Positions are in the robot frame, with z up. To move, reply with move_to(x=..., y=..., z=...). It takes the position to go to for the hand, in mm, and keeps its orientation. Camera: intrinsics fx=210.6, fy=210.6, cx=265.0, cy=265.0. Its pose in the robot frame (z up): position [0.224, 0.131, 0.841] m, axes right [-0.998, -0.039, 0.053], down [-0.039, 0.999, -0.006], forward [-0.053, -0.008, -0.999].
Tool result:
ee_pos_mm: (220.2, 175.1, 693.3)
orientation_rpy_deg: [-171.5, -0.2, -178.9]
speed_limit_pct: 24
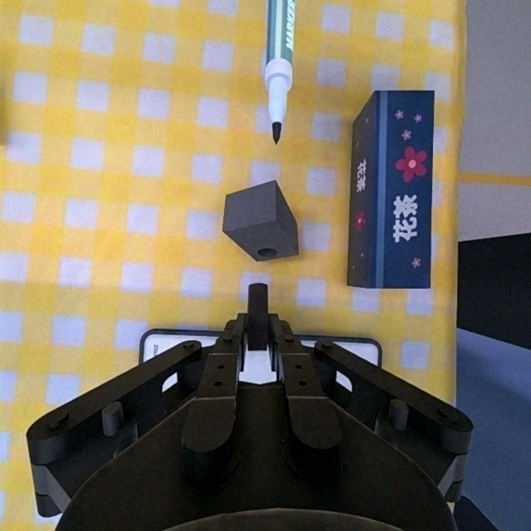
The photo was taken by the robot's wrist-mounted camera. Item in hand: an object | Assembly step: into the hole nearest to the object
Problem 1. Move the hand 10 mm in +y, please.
move_to(x=220.2, y=185.1, z=693.3)
